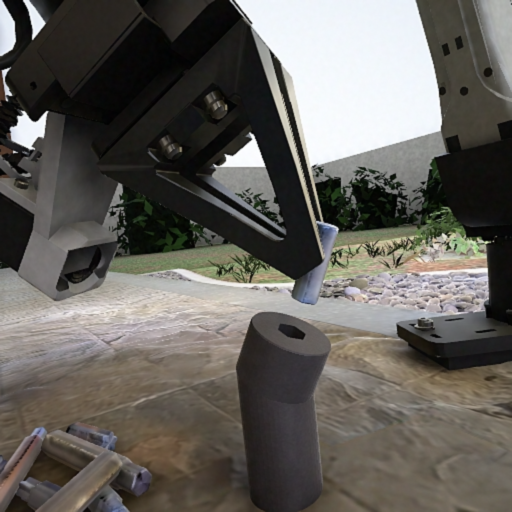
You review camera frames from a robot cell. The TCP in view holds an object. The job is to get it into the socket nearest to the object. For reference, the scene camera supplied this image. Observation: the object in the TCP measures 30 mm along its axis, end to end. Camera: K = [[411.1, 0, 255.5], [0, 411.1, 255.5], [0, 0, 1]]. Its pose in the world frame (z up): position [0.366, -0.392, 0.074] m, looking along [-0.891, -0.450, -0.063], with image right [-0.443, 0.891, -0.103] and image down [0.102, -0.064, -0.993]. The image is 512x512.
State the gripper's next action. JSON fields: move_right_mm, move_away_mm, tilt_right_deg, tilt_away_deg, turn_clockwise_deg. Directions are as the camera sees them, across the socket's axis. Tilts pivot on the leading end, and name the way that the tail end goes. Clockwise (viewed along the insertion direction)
{"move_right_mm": -0.5, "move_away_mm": 0.3, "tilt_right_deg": 4, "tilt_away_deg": -2, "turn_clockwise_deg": 0}
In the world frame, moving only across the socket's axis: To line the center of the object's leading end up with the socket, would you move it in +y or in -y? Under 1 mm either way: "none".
none
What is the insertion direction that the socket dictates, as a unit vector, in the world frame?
[0.00, -0.43, -0.90]
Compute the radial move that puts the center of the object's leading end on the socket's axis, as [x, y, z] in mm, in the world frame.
[-0.2, -0.5, 0.2]
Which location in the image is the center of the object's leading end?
(304, 299)
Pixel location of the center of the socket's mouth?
(291, 331)
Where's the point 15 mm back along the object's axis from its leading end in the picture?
(314, 262)
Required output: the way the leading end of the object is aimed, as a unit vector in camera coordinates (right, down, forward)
[-0.24, 0.95, 0.21]
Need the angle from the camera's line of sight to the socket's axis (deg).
67
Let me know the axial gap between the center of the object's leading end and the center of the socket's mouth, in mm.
14
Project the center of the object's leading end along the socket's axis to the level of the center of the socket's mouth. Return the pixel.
(292, 332)
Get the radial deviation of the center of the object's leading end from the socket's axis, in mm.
1
